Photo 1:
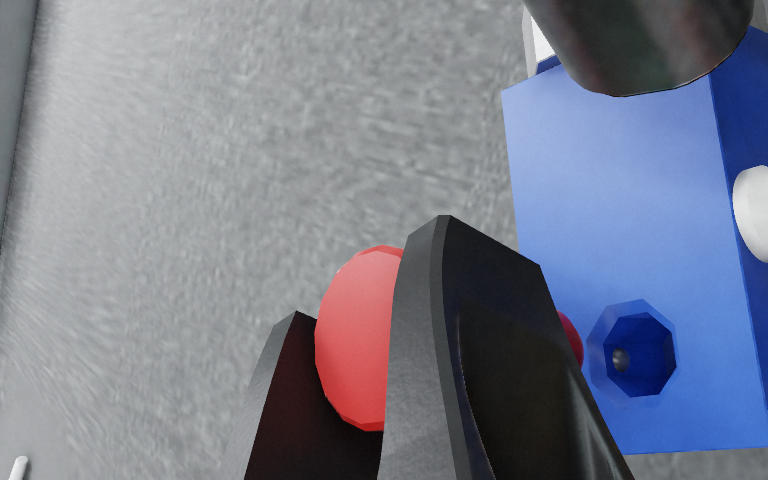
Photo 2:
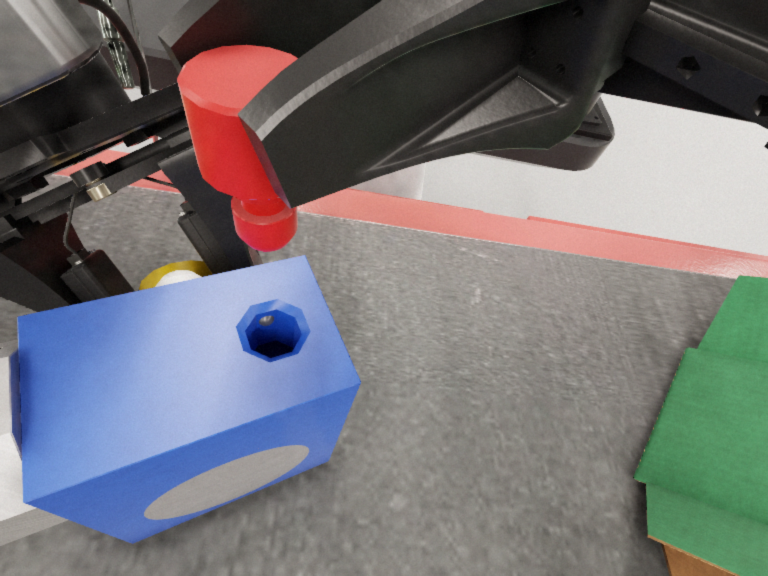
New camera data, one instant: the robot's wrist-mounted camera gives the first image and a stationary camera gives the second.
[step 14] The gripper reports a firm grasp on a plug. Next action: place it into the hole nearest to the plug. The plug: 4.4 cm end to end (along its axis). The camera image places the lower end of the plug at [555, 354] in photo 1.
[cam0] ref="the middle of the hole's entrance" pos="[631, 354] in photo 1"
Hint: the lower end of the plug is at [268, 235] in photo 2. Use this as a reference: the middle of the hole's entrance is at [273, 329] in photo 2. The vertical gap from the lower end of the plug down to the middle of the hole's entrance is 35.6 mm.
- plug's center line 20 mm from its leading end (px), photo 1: [479, 347]
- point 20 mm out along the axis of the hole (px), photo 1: [569, 354]
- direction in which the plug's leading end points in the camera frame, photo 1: [0.73, 0.14, 0.67]
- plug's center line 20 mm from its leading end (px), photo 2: [261, 175]
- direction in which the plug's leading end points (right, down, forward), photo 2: [-0.13, 0.61, 0.78]
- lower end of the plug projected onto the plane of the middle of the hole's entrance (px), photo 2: [268, 304]
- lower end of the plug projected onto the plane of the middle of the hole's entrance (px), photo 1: [672, 354]

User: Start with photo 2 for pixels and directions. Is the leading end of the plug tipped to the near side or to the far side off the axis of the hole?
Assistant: near side

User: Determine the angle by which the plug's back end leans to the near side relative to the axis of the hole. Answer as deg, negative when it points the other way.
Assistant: -3

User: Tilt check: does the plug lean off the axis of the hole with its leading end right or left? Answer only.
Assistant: right

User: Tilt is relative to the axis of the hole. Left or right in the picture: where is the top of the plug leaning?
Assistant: Left

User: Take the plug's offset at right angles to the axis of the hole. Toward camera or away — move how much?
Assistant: 9.4 mm toward the camera.

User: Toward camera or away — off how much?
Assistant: 9.4 mm away from the camera.

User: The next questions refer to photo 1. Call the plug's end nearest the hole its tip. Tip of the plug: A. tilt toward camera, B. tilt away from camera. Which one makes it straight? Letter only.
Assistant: A

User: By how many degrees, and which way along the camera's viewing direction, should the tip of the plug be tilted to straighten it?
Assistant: 4° toward the camera

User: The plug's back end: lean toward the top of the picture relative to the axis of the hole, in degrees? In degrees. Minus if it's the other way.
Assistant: 3

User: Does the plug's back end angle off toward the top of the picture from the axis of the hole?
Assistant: yes
